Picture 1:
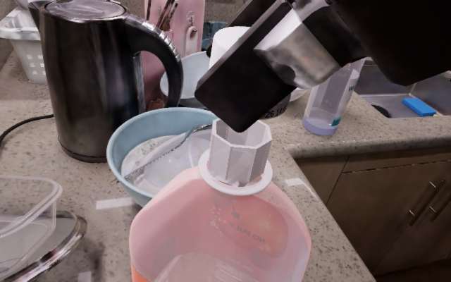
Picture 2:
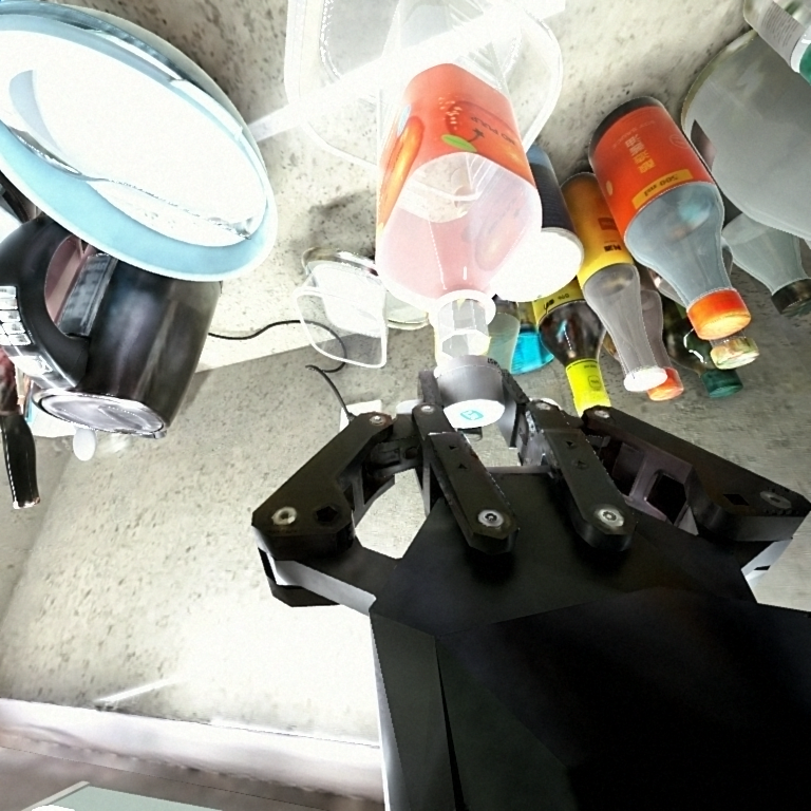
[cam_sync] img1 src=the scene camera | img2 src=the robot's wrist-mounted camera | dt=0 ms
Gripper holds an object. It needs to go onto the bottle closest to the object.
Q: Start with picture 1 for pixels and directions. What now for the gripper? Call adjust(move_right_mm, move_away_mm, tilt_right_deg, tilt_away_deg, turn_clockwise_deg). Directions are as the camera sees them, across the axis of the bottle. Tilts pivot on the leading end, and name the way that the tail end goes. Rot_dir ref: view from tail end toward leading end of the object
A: adjust(0.4, 0.2, 0, 1, 0)
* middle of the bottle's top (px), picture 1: (241, 129)
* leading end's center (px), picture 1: (247, 97)
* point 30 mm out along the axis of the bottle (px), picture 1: (255, 59)
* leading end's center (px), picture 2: (466, 372)
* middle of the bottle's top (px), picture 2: (463, 345)
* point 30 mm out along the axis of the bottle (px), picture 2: (469, 401)
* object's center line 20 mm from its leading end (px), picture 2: (471, 411)
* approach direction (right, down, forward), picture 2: [-0.02, -0.90, 0.43]
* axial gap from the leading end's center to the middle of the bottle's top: 15.0 mm
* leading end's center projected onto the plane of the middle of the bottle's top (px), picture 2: (463, 346)
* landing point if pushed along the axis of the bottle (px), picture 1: (240, 129)
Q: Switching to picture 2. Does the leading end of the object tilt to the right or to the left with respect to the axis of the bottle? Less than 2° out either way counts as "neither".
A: neither
